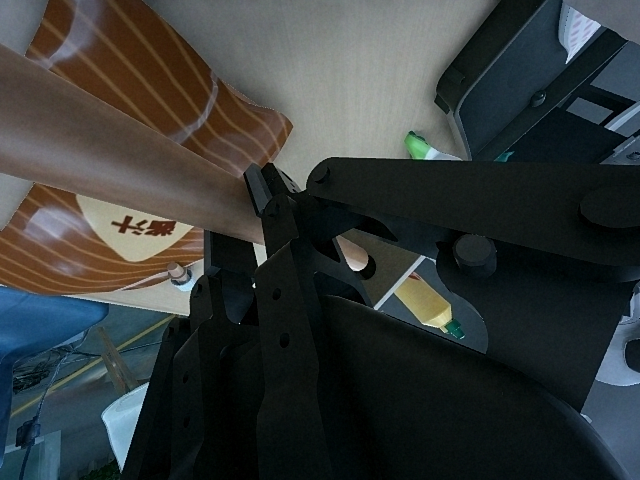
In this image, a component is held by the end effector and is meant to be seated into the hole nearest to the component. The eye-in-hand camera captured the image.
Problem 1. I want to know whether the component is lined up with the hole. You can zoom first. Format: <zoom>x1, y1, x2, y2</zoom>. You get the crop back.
<zoom>310, 210, 410, 310</zoom>
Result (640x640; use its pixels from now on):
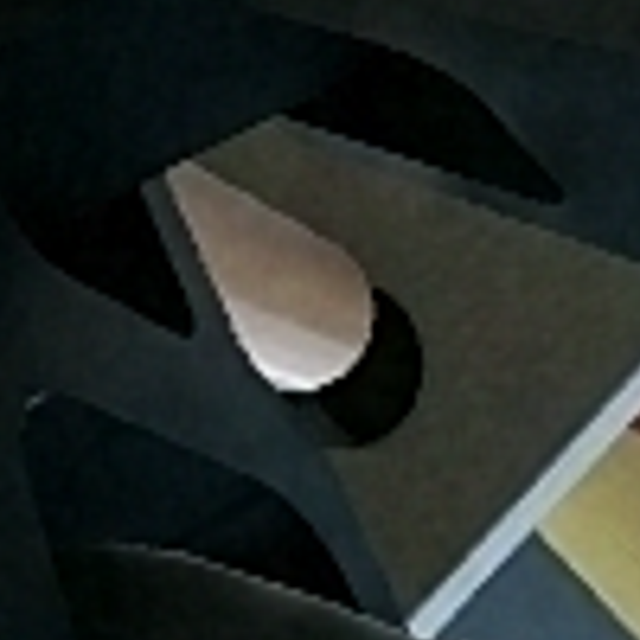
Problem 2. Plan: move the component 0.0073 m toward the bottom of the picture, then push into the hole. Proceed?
No. Tilt the component's rear end 5° toward the bottom of the picture, pivoting on its leading end. Then make that move, and push it straight in.
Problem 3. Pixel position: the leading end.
[301, 314]
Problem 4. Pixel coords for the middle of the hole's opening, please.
[338, 362]
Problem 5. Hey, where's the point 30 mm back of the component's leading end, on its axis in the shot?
[224, 282]
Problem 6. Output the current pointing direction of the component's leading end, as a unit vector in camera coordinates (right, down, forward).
[0.51, 0.23, 0.83]
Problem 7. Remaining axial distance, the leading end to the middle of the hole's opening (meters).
Can't tell exactly from this far: about 0.0090 to 0.0340 m. A closer look would help.
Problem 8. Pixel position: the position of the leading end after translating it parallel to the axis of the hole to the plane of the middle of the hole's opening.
[351, 322]
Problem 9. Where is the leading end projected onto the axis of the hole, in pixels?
[287, 358]
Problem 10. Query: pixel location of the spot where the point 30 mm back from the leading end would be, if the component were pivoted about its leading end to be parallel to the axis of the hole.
[222, 302]
